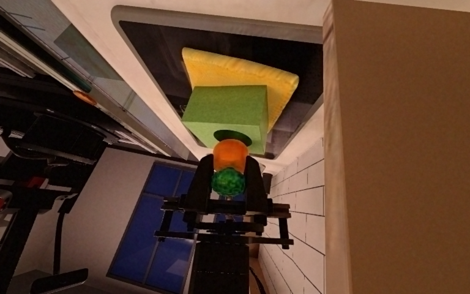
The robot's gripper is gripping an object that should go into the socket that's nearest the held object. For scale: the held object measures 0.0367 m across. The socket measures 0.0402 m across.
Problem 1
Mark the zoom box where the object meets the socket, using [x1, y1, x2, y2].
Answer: [190, 110, 290, 210]
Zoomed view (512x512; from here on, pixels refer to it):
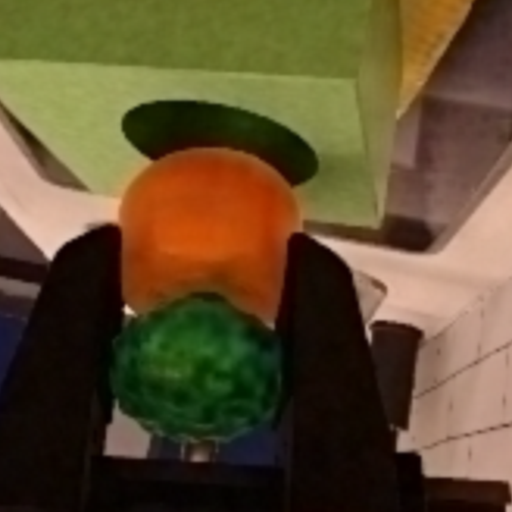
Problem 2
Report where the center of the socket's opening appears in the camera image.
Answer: [219, 149]
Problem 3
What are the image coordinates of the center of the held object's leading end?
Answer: [211, 200]
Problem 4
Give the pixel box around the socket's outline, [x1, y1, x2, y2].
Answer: [121, 100, 318, 190]
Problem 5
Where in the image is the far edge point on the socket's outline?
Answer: [211, 184]
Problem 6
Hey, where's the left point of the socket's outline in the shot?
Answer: [121, 126]
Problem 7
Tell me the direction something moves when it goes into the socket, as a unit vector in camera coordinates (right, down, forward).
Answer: [0.21, -0.91, 0.35]
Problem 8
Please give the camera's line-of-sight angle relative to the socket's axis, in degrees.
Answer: 67
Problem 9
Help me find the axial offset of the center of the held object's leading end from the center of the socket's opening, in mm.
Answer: 8.2
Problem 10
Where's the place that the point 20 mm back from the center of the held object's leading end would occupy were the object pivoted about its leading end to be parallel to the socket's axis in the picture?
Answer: [189, 294]
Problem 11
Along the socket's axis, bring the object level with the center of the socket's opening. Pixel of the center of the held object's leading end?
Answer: [220, 163]
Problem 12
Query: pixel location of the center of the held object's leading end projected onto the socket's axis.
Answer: [210, 187]
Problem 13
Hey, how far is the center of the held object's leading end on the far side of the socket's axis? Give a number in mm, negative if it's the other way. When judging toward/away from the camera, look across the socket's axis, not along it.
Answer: 7.2
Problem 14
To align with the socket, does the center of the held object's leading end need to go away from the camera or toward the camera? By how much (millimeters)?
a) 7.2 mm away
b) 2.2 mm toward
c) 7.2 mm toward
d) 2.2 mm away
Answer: c
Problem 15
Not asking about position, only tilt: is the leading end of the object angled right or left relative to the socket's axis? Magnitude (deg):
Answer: 7° left
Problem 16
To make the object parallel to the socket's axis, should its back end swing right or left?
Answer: Left
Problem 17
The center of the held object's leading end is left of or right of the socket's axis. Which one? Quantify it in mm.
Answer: 0.8 mm right
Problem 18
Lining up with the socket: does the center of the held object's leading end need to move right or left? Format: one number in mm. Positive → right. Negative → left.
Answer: -0.8
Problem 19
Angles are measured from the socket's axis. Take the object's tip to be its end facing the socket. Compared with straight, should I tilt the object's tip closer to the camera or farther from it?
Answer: Closer to the camera.
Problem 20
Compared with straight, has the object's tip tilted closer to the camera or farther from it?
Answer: Farther from the camera.
